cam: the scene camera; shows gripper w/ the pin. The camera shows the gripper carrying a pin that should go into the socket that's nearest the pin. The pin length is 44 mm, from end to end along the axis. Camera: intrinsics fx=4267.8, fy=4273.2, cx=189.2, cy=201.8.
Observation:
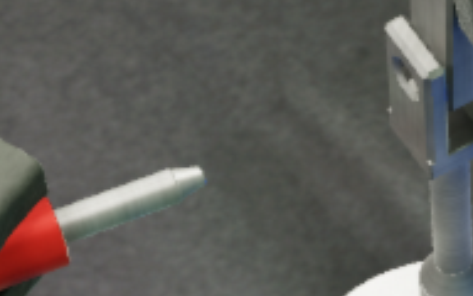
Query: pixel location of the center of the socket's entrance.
(406, 78)

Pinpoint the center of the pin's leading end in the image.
(203, 175)

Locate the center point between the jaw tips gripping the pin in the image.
(24, 261)

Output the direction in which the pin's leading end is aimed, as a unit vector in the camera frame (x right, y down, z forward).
[0.93, -0.34, 0.12]

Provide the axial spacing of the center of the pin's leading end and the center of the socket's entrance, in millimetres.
34.5

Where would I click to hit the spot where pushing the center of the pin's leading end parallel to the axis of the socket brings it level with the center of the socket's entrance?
(415, 66)

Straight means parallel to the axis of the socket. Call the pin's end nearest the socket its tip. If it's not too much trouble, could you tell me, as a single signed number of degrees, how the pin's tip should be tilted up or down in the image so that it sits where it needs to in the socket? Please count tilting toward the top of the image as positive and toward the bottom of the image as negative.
+7°

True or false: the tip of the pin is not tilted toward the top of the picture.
True

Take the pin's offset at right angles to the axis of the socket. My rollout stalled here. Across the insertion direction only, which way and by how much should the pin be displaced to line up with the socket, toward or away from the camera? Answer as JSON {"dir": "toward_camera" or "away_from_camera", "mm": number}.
{"dir": "away_from_camera", "mm": 7.4}

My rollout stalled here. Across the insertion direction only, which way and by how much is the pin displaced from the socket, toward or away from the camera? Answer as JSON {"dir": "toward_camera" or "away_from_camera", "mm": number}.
{"dir": "toward_camera", "mm": 7.4}

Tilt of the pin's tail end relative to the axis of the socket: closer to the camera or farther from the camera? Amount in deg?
5 degrees farther
